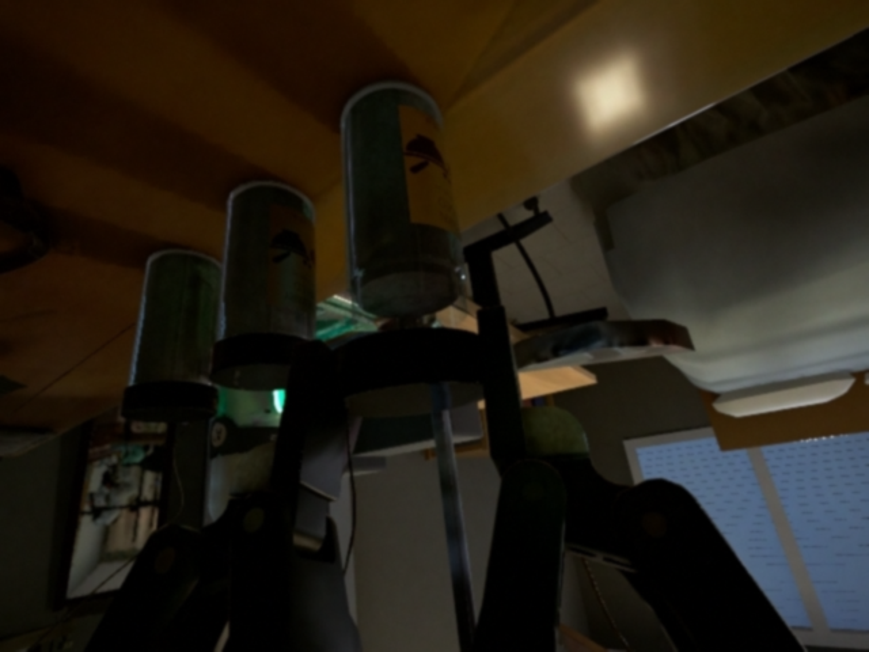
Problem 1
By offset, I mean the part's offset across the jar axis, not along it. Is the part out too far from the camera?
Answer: No

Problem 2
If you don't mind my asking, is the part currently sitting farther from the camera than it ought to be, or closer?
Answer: closer

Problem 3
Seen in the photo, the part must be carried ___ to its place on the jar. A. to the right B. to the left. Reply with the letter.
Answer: A

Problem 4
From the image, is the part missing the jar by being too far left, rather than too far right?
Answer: Yes

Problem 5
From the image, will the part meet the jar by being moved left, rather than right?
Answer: No
